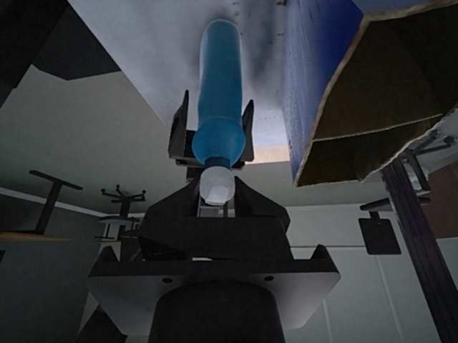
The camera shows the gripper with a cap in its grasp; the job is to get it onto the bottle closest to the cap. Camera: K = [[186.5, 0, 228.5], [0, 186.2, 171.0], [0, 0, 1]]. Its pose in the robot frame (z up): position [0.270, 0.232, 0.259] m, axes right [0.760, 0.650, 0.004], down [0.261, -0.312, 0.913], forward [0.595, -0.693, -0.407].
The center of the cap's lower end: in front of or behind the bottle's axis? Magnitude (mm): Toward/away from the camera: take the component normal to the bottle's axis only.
Unclear from this view: somewhere between 4.0 mm in front and 7.0 mm behind. A closer look or another angle would help.
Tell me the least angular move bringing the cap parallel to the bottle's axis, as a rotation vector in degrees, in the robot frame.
[21, 15, 0]
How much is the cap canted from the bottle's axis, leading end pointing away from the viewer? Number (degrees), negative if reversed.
+26.0
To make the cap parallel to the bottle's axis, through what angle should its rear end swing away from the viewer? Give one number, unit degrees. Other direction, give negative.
+26.0
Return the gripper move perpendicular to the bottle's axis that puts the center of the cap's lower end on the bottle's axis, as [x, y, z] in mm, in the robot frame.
[0.3, -0.3, 0.0]
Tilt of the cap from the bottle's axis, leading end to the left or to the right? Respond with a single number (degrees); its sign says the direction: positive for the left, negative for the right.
+0.5
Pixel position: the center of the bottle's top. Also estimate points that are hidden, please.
(217, 172)
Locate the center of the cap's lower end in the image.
(217, 179)
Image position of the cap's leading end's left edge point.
(200, 179)
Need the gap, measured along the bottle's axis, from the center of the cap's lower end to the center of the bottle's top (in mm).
7.6 mm
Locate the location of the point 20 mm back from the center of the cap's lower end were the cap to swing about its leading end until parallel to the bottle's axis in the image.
(217, 200)
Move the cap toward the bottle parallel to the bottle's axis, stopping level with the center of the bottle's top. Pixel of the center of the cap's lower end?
(217, 172)
